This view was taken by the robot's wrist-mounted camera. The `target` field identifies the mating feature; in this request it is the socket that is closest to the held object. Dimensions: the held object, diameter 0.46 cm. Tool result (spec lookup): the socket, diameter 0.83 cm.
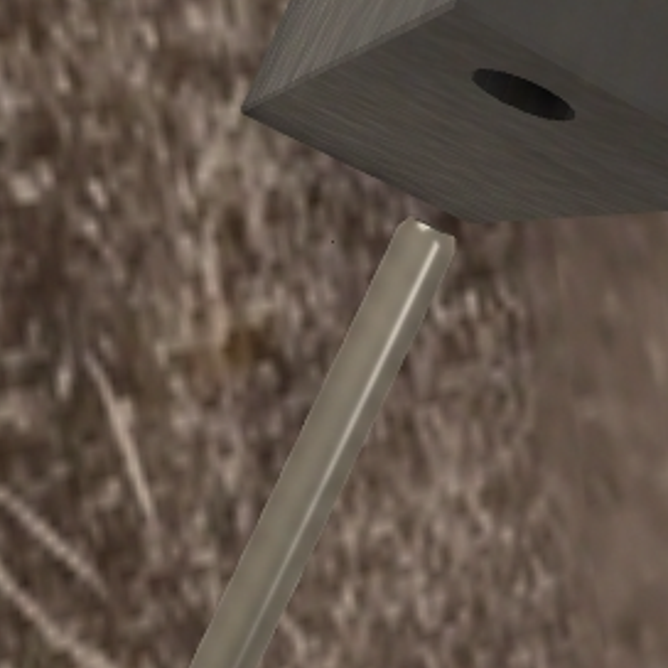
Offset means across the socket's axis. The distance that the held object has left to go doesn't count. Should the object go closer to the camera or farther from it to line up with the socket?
Closer
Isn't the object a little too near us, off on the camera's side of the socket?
No
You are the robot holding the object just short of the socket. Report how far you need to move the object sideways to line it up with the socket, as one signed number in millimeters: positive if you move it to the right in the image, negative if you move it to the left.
+2 mm
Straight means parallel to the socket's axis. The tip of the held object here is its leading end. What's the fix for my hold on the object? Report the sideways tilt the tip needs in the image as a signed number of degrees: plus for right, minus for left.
-3°
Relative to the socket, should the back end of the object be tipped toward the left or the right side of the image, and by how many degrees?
Toward the right side, 3 degrees
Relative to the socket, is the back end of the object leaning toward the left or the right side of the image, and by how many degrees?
Toward the left side, 3 degrees
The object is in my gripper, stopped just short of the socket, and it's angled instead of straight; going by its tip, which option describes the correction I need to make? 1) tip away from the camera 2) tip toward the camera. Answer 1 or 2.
1
